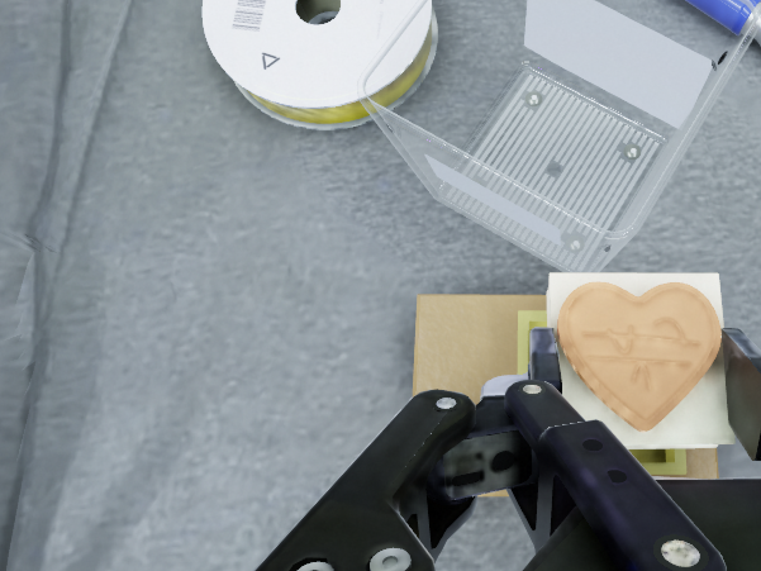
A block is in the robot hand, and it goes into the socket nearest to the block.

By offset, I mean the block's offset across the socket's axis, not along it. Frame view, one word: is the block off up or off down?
up

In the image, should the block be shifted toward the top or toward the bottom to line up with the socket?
Toward the bottom

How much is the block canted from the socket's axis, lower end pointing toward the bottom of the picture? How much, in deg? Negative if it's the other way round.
2

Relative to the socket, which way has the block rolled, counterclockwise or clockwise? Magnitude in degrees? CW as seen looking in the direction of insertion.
counterclockwise, 1°

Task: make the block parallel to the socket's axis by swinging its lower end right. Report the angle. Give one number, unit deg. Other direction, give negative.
1
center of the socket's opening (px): [600, 390]
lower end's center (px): [628, 367]
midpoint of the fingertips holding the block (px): [632, 354]
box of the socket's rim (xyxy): [528, 321, 674, 463]
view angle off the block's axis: 16°

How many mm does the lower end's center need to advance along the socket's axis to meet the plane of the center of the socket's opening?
Can't tell exactly when looking along the axis: roughly 19 to 40 mm. A look from the side would settle it.
